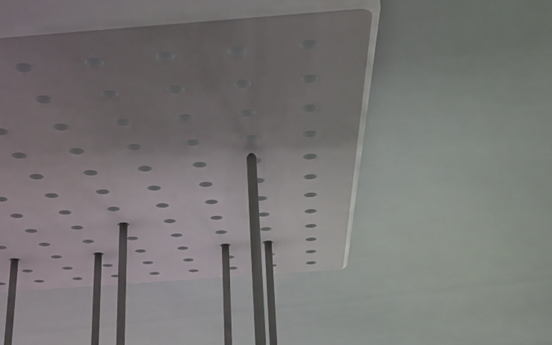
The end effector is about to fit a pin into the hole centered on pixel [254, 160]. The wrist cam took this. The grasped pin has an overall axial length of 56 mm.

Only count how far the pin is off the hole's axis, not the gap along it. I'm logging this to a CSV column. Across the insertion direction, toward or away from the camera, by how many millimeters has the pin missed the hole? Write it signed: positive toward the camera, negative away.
5
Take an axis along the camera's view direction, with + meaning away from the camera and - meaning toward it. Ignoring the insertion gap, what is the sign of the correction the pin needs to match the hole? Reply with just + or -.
+
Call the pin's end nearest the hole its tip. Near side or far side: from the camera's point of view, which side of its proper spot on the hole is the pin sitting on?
Near side
